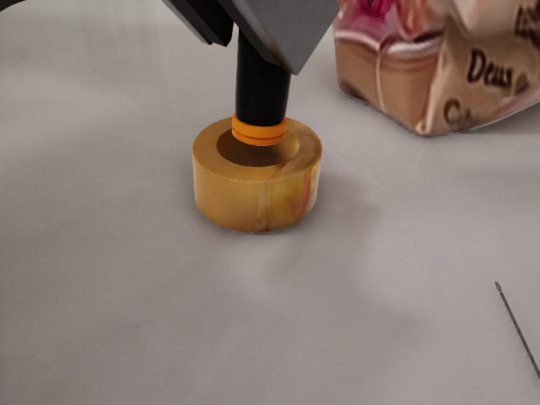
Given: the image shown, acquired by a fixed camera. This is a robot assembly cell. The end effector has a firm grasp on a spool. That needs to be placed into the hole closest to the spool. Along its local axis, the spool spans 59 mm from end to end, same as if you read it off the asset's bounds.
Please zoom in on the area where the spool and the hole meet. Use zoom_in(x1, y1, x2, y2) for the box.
zoom_in(200, 50, 350, 200)
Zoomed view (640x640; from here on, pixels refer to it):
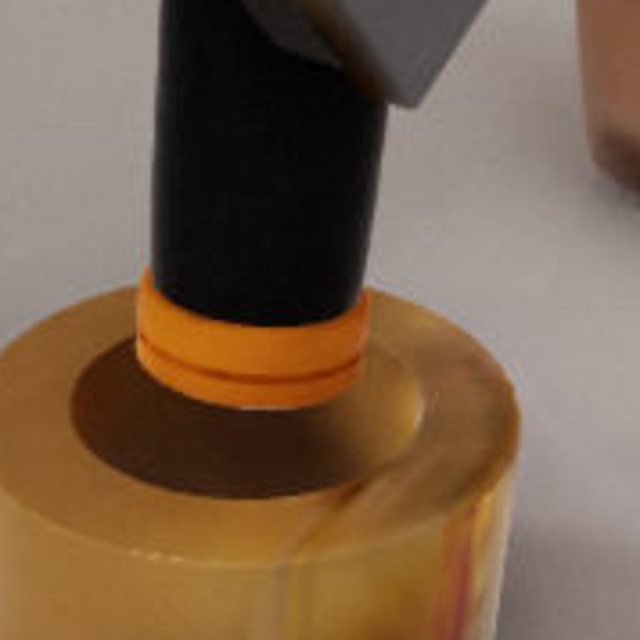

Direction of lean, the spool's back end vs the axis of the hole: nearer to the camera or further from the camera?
Further

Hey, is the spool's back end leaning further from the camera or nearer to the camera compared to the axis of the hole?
Further

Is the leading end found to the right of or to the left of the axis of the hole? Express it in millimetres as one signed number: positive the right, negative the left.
0.2

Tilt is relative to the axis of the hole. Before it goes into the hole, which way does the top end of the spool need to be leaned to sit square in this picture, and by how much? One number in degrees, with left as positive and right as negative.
3°

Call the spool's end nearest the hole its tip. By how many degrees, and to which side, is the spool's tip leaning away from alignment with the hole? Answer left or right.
3 degrees, left

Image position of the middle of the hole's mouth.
(245, 401)

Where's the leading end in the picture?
(249, 360)

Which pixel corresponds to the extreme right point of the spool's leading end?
(361, 370)

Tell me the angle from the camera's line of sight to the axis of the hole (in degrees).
59°

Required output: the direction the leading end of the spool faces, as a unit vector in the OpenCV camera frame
[-0.09, 0.83, 0.55]

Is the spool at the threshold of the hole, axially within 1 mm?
No

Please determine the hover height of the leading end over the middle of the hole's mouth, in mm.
3.8 mm

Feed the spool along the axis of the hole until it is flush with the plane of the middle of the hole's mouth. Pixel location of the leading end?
(248, 402)

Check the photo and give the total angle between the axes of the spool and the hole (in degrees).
5°
